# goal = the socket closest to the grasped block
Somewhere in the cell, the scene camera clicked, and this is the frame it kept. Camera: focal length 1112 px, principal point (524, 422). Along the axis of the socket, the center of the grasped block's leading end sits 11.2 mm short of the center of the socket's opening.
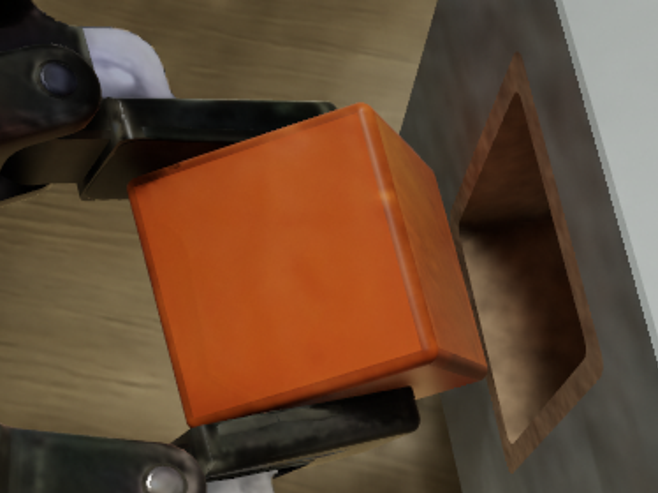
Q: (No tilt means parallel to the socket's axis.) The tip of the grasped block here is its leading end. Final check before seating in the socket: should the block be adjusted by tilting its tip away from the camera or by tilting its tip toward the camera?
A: It should be adjusted by tilting its tip 26° away from the camera.

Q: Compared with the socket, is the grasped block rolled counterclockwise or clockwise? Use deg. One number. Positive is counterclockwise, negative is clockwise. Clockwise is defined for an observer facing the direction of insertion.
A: -11

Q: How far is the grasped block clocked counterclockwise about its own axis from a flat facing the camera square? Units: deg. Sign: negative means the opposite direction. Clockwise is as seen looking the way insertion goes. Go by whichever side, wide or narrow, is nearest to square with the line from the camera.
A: 14

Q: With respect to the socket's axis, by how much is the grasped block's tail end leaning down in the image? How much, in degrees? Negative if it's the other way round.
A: 11

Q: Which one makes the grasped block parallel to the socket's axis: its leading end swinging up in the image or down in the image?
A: Down
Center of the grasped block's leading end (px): (437, 251)
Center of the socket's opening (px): (513, 280)
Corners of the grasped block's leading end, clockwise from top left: (369, 95), (435, 166), (492, 378), (439, 359)
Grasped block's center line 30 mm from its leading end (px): (263, 305)
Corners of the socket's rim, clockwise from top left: (517, 85), (588, 353), (510, 447), (456, 226)
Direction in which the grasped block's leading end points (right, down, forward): [0.95, -0.27, -0.15]
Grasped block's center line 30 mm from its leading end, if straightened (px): (244, 270)
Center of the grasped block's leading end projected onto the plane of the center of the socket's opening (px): (503, 245)
